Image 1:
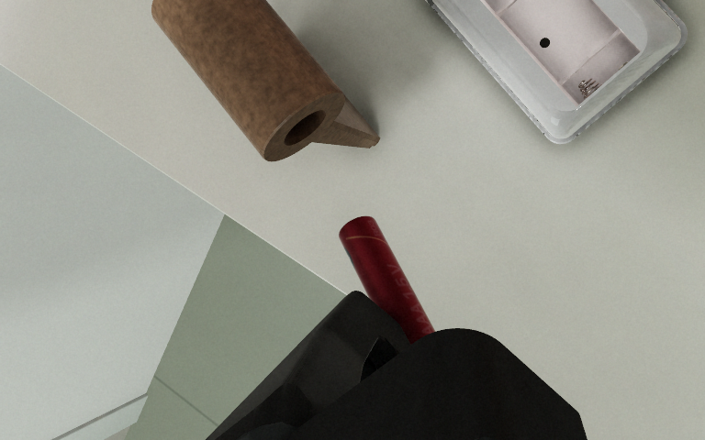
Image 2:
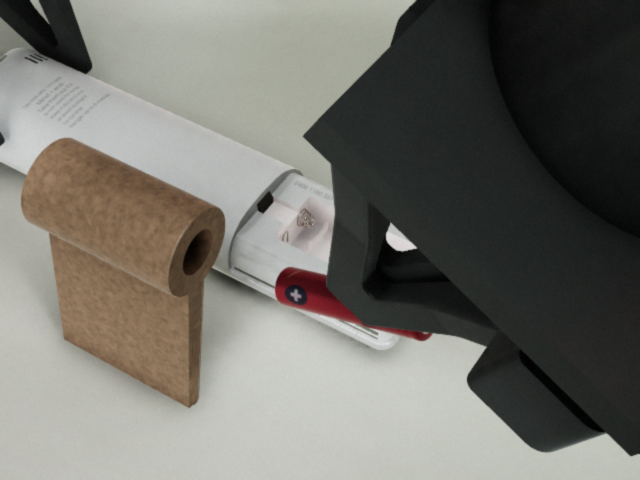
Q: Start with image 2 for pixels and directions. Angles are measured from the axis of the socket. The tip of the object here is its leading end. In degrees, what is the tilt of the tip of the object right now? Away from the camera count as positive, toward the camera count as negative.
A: +19°
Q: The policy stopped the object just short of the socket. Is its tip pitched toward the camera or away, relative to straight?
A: Its tip is pitched away from the camera.
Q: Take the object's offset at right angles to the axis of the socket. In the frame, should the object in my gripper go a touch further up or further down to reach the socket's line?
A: down
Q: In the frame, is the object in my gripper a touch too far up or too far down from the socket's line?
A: up
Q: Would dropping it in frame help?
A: Yes
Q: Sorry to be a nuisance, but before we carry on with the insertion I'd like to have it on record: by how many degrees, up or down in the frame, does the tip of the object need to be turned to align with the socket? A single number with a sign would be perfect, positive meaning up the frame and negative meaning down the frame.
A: +9°
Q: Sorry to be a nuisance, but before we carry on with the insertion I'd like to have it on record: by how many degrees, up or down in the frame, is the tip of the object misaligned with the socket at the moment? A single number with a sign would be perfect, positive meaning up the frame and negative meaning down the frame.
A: -9°
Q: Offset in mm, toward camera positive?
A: 8.2 mm
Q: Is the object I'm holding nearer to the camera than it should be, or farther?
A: It's nearer than it should be.
